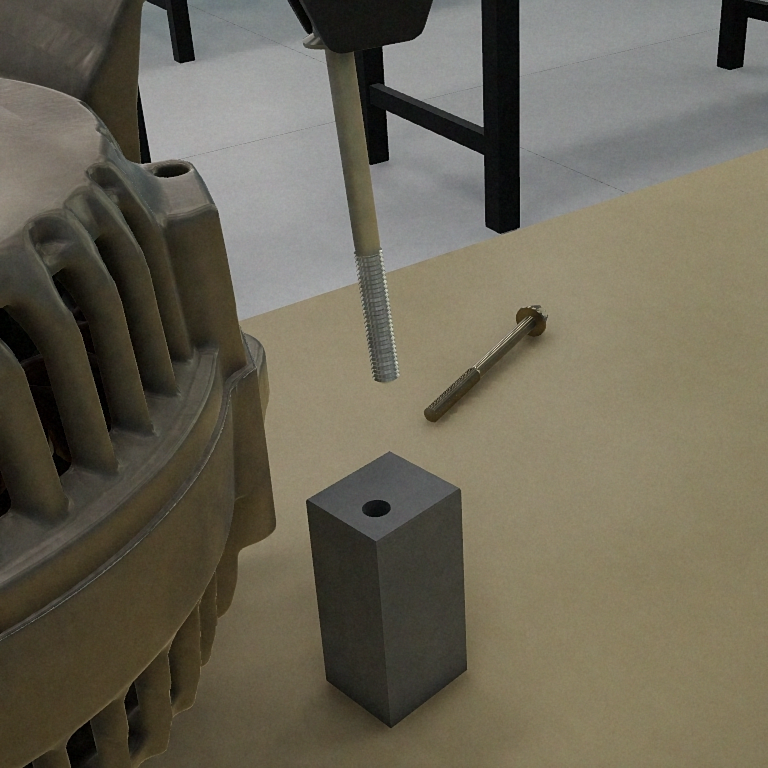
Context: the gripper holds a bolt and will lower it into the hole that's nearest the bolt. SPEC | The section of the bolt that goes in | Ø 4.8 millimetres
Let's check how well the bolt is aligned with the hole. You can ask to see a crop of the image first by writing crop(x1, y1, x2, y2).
crop(160, 160, 580, 580)
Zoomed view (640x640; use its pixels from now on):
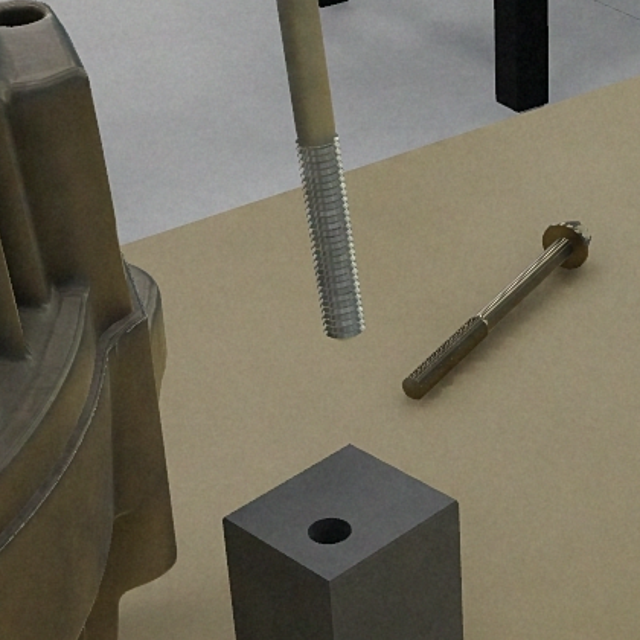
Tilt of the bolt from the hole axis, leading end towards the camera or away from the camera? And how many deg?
2° towards
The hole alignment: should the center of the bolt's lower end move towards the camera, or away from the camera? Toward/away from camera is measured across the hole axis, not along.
away
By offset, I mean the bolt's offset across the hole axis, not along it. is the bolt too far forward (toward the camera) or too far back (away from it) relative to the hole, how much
too far forward, 2 mm
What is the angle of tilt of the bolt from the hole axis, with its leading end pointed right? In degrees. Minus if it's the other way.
+4
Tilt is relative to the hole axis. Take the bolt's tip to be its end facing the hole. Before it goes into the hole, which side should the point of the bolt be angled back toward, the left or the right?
It should be angled back toward the left.
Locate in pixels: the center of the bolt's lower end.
[345, 333]
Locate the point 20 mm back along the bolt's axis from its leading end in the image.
[322, 173]
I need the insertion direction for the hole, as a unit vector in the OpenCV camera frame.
[0.06, 0.86, 0.51]
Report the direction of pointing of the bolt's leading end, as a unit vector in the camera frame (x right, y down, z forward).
[0.13, 0.87, 0.48]
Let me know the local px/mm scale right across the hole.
8.1
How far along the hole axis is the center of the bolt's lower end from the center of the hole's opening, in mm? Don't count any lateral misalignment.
29 mm
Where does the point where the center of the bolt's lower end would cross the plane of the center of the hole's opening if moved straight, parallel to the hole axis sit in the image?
[359, 540]
